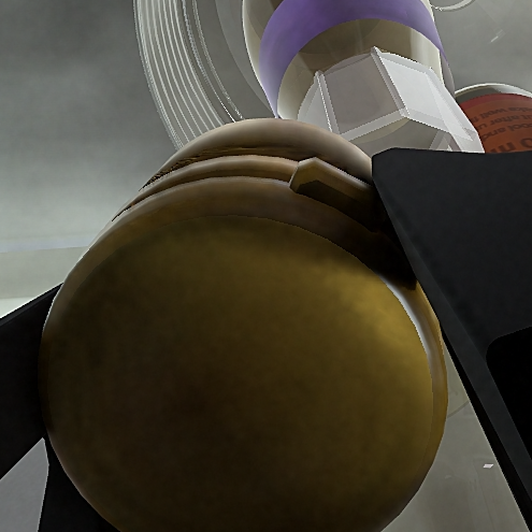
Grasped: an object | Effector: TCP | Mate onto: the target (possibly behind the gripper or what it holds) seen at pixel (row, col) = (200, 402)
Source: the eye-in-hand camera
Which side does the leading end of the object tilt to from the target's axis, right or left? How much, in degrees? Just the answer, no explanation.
3° right
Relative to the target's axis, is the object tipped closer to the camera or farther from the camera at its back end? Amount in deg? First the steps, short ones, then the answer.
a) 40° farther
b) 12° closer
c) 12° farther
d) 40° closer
Leading end at [271, 253]
30 mm back along its center line: [241, 381]
If it were straight, that would be at [278, 440]
The difference has a component of 59.1 px closer to the camera
At about 9.37 px/mm, that's 59.1 / 9.37 = 6.3 mm
Its back end leans asin(6.3 / 30) = 12° that way, so its leading end points farther from the camera
Final answer: b
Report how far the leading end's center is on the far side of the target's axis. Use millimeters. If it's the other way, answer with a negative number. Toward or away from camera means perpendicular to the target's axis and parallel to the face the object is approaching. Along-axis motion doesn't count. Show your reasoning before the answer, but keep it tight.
Leading end at [271, 253], target at [402, 200]
Gap along the axis ≈ 17.7 mm
Pushed straight on, it lands at [269, 187]
Its miss has a component of 38.7 px closer to the camera
Scale that way ≈ 6.16 px/mm
Offset = 38.7 / 6.16 = 6.3 mm
Final answer: -6.3
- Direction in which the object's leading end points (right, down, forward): [0.09, -0.20, 0.98]
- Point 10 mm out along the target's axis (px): [415, 235]
